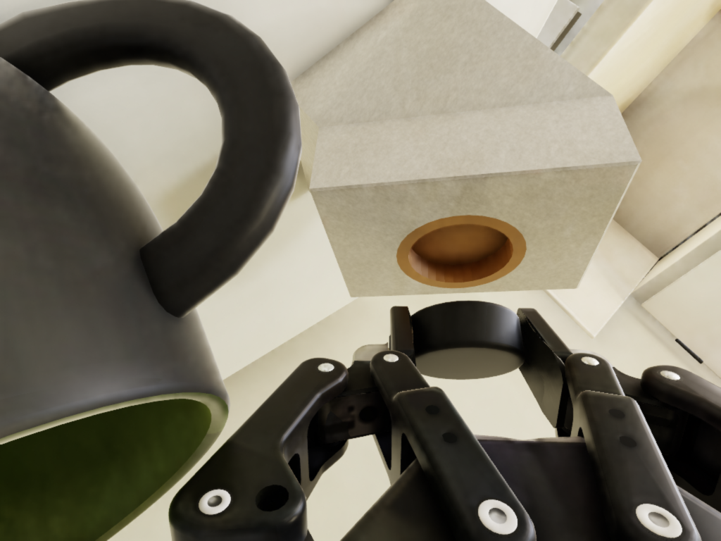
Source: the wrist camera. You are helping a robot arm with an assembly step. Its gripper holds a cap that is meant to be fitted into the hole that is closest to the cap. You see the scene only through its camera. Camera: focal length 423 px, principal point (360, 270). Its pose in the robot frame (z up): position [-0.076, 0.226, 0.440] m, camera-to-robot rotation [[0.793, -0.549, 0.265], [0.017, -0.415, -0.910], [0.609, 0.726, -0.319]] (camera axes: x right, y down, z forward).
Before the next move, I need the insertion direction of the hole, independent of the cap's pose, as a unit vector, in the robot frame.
[0.64, -0.15, -0.75]
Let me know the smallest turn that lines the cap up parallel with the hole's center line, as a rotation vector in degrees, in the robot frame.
[-3, -1, -2]
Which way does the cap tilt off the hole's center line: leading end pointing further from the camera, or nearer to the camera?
nearer
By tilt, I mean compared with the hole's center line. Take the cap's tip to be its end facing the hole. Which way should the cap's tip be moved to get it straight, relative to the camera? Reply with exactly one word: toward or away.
away
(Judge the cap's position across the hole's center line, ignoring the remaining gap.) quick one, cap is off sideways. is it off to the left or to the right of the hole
to the left
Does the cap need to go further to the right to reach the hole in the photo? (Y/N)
Y
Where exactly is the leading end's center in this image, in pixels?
(460, 322)
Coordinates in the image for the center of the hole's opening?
(459, 256)
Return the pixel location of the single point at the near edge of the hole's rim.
(457, 224)
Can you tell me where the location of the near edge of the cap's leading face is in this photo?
(458, 298)
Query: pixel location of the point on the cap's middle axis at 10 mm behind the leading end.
(462, 346)
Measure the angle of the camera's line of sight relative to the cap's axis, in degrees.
68
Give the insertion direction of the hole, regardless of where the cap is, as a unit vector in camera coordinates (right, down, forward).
[0.05, -0.84, 0.54]
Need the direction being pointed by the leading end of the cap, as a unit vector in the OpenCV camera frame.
[0.04, -0.87, 0.49]
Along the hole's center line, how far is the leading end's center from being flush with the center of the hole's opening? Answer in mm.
31.4 mm
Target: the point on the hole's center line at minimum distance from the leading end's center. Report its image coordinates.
(465, 322)
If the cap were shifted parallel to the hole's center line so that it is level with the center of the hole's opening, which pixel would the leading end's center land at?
(455, 256)
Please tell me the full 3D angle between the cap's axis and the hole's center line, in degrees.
4
